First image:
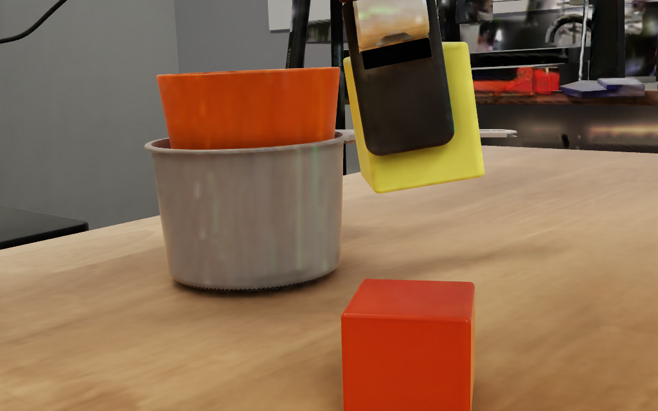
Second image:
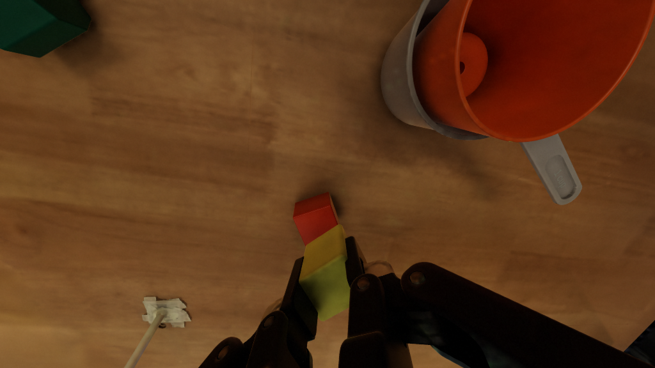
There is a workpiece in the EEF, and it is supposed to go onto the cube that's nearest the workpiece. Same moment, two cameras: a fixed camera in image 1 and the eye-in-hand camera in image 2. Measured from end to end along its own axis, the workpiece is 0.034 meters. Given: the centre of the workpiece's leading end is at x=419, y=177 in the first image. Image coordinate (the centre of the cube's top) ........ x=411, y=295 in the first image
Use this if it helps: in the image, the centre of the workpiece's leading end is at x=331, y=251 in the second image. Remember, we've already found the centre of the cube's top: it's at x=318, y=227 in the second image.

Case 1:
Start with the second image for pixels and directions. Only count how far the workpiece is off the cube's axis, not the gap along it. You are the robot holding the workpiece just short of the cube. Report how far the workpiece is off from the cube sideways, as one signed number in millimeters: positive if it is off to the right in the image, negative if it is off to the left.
+8.4 mm
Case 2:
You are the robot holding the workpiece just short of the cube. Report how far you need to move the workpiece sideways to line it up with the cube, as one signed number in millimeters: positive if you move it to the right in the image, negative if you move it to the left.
-8.4 mm
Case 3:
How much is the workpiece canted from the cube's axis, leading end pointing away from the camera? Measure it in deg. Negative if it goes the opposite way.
+6
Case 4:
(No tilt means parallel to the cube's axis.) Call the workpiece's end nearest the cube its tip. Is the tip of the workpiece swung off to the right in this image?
Yes.
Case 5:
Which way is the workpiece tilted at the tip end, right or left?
Right
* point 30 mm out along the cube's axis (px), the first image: x=408, y=185
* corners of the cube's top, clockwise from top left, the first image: x=361, y=277, x=474, y=280, x=470, y=317, x=339, y=313
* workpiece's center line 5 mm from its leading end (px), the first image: x=417, y=159
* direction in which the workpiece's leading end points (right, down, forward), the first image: [0.16, 0.96, 0.21]
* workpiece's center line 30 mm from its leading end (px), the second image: x=332, y=284
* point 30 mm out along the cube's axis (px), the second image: x=319, y=251
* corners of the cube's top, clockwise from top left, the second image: x=291, y=217, x=330, y=204, x=342, y=236, x=306, y=249
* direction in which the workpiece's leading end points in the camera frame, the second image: [0.01, -0.24, 0.97]
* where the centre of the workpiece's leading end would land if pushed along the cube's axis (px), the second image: x=328, y=226
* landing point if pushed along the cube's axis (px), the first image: x=421, y=287
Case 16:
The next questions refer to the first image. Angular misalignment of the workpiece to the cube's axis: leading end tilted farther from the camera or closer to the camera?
farther
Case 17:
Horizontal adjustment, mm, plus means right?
-2.9 mm
